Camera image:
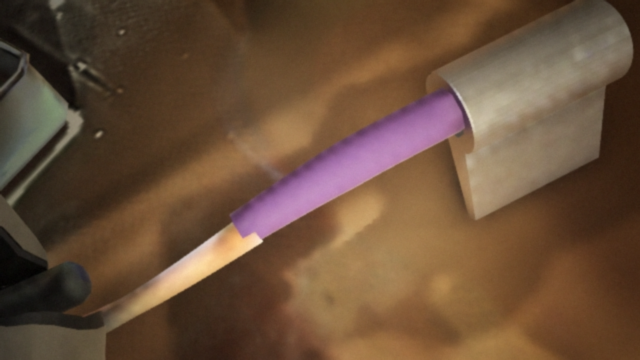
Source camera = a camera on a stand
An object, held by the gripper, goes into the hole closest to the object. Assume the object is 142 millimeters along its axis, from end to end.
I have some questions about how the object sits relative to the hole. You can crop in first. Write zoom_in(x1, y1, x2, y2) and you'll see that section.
zoom_in(310, 0, 530, 220)
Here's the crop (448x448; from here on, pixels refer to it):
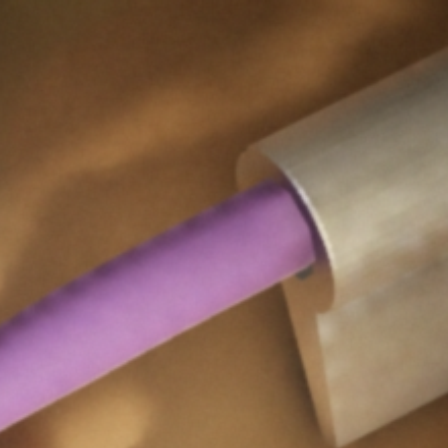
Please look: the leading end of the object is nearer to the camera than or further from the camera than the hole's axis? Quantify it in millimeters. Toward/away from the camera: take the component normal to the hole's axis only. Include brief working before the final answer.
Leading end at (288, 223), hole at (282, 232)
Gap along the axis ≈ 0.7 mm
Pushed straight in, it lands at (292, 220)
Its miss has a component of 14.2 px nearer to the camera
Scale that way ≈ 2.64 px/mm
Offset = 14.2 / 2.64 = 5.4 mm
Answer: 5.4 mm nearer
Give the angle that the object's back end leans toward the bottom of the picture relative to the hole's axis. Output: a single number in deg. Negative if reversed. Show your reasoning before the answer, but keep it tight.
Leading end at (288, 223)
30 mm back along its center line: (81, 329)
If it were straight, that would be at (80, 327)
The difference has a component of 2.4 px toward the bottom of the picture
At about 7.86 px/mm, that's 2.4 / 7.86 = 0.3 mm
Its back end leans asin(0.3 / 30) = 1° that way, so its leading end points toward the top of the picture
Answer: 1
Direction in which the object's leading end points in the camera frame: [0.89, -0.46, 0.03]
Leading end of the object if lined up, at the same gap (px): (278, 234)
